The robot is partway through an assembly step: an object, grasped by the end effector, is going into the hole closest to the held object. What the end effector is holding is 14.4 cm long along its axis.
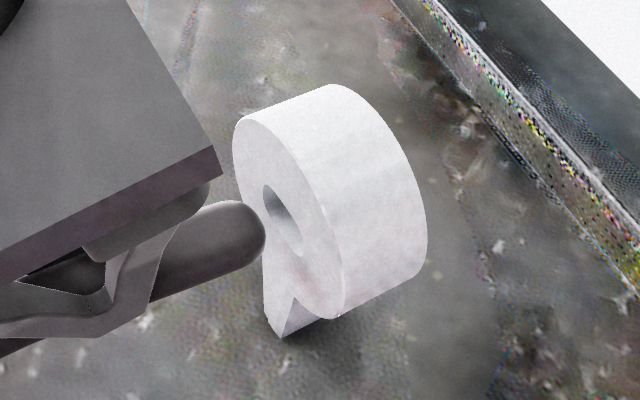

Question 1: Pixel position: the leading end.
(260, 223)
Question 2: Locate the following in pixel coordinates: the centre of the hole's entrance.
(282, 220)
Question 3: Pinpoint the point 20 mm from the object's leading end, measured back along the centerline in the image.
(190, 249)
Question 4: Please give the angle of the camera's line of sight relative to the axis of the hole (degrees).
71°
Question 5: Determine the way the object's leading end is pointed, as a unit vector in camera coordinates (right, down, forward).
[0.86, -0.32, 0.39]
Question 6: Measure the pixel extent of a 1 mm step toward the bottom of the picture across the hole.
3.8
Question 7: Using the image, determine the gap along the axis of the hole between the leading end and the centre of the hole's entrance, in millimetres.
5.4 mm
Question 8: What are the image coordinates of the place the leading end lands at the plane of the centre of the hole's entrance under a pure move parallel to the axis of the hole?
(277, 215)
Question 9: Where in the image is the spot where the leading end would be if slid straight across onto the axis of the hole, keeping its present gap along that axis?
(265, 228)
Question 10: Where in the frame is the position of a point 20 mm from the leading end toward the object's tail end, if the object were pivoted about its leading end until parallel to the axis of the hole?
(191, 254)
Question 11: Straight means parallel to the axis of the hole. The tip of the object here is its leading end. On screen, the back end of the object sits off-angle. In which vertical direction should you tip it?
Down
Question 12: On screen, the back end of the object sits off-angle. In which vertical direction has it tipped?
Up
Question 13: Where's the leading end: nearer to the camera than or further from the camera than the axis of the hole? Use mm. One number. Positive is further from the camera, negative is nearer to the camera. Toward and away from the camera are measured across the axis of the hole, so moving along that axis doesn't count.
2.3
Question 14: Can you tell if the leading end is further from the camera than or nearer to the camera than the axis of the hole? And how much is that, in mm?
further, 2.3 mm
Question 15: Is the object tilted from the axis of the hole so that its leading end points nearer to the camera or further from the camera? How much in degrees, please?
further, 1°
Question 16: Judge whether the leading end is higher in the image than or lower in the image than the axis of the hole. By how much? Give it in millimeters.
higher, 1.7 mm
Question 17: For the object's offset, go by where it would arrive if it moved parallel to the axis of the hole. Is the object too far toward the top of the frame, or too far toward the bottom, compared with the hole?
Too far toward the top
